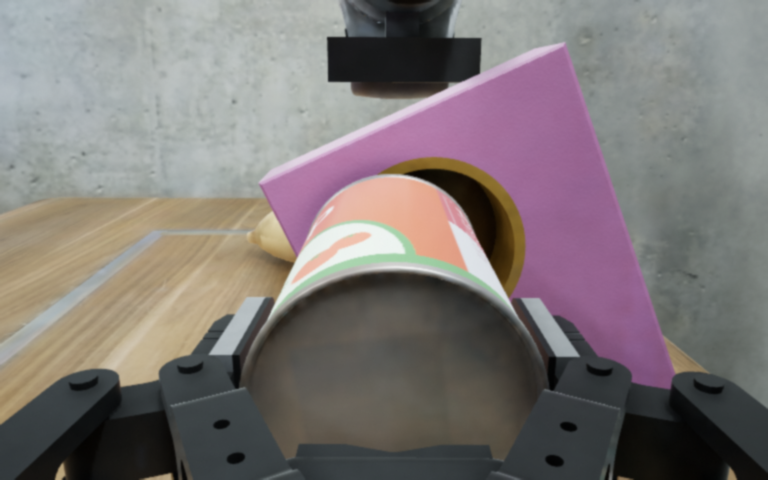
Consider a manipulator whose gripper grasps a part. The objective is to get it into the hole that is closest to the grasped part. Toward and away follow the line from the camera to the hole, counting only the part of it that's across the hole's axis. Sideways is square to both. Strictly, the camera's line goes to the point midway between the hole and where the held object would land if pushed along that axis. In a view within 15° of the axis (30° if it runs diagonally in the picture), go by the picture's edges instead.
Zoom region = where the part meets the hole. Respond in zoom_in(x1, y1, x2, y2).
zoom_in(200, 100, 580, 480)
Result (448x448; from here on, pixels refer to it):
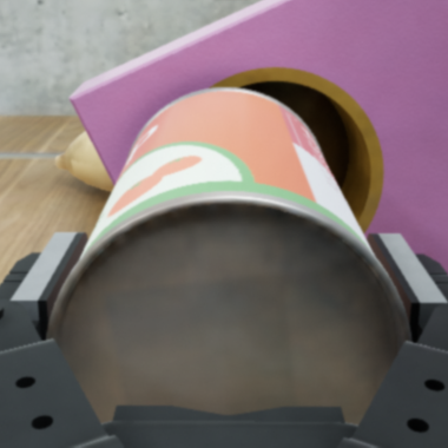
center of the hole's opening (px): (272, 181)
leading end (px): (225, 187)
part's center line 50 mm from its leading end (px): (226, 251)
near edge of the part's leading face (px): (188, 93)
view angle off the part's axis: 19°
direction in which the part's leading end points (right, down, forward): [0.01, -0.29, 0.96]
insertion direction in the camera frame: [-0.06, -0.26, 0.96]
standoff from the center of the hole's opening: 5.2 mm
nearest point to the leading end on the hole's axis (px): (274, 185)
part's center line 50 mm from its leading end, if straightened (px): (240, 245)

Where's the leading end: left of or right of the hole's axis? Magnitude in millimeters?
left, 15.0 mm

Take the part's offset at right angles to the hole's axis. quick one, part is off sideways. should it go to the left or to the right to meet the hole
to the right

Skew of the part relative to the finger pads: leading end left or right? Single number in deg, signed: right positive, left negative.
0
